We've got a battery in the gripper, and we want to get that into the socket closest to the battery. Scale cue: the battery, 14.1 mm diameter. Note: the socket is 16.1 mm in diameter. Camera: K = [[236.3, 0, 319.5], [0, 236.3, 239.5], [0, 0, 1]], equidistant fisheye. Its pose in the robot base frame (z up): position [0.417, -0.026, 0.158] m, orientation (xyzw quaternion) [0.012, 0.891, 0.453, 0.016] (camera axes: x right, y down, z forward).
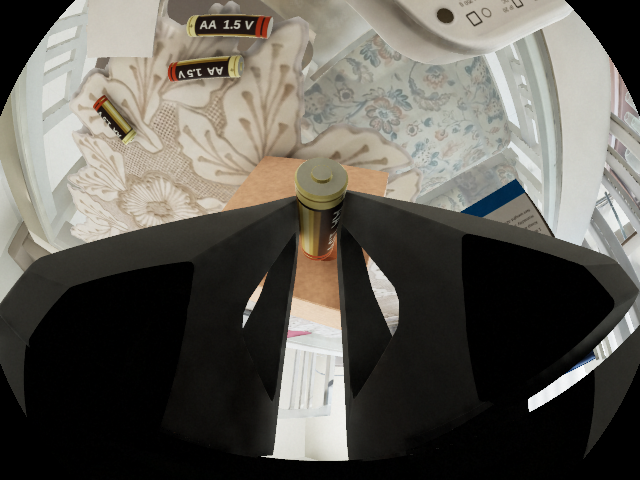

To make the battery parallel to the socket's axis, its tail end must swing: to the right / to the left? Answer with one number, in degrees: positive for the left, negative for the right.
+5.3

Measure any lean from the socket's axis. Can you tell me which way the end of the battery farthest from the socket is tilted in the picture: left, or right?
Right

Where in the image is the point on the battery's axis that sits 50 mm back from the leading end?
(321, 172)

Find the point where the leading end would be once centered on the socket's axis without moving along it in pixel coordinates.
(325, 233)

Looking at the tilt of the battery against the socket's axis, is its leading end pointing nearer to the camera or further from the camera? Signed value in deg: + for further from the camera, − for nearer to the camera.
+13.3

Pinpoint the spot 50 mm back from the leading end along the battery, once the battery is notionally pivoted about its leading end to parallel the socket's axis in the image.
(301, 146)

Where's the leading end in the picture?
(316, 246)

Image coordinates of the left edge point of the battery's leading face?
(300, 247)

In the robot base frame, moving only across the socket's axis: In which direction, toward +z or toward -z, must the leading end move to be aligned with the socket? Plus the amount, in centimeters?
-z, 0.7 cm

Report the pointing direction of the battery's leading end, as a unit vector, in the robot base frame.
[0.08, 0.97, -0.22]

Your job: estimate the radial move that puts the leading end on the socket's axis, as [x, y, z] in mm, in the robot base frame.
[-3.7, -0.2, -6.9]

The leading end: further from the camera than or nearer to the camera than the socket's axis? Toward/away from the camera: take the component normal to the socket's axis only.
nearer

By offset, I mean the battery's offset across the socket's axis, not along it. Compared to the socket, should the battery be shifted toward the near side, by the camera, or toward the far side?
Toward the far side, 6 mm.

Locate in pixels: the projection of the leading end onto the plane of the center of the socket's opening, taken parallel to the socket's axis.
(319, 259)

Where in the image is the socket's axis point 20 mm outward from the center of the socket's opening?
(324, 221)

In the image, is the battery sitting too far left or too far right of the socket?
Left

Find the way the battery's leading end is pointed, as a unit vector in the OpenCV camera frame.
[-0.04, 0.40, 0.92]

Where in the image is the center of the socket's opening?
(326, 247)

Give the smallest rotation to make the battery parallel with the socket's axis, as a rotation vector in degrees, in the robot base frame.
[13, 1, 7]
